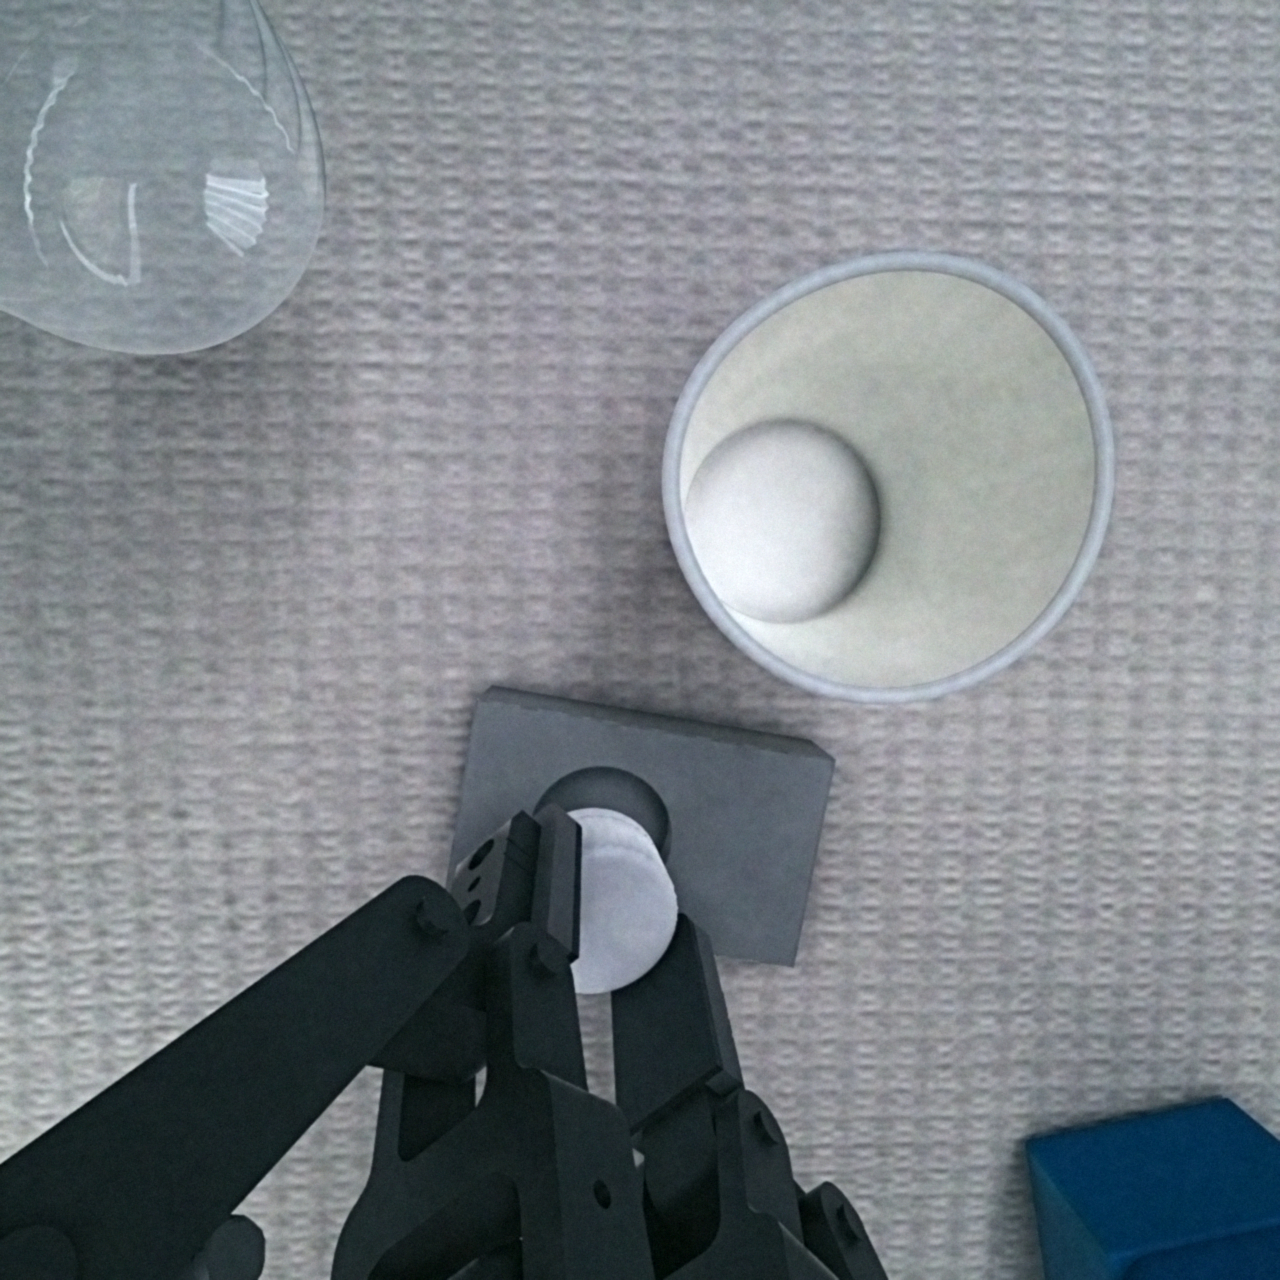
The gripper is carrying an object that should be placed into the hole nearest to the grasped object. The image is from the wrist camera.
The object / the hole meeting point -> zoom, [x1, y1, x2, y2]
[410, 630, 750, 970]
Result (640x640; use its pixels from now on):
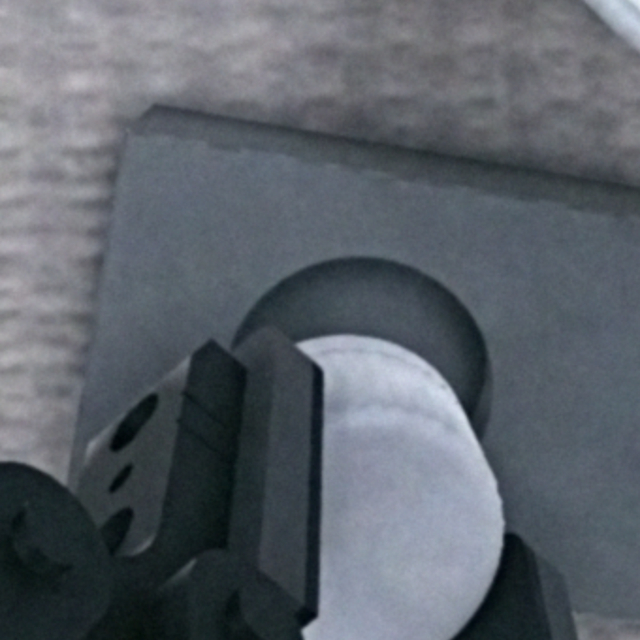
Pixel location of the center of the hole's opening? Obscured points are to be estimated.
(358, 389)
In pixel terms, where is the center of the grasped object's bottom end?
(333, 466)
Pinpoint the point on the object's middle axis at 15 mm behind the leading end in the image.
(354, 538)
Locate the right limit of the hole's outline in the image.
(493, 395)
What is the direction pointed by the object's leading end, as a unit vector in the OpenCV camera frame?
[-0.22, -0.18, 0.96]
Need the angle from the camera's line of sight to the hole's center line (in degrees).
20°
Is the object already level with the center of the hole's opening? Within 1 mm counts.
No
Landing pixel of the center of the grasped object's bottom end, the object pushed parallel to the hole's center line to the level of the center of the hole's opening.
(338, 405)
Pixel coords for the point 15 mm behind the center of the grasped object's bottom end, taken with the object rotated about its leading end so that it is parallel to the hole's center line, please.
(328, 524)
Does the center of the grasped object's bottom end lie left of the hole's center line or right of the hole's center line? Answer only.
Left
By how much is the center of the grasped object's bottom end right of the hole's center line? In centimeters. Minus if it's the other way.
-0.2
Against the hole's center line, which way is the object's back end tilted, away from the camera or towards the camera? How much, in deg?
Away, 6°
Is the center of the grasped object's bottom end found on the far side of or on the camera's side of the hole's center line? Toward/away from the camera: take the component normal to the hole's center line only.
Far side
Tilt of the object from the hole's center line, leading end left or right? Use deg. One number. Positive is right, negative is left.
-11
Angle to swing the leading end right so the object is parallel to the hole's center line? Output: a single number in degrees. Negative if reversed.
11
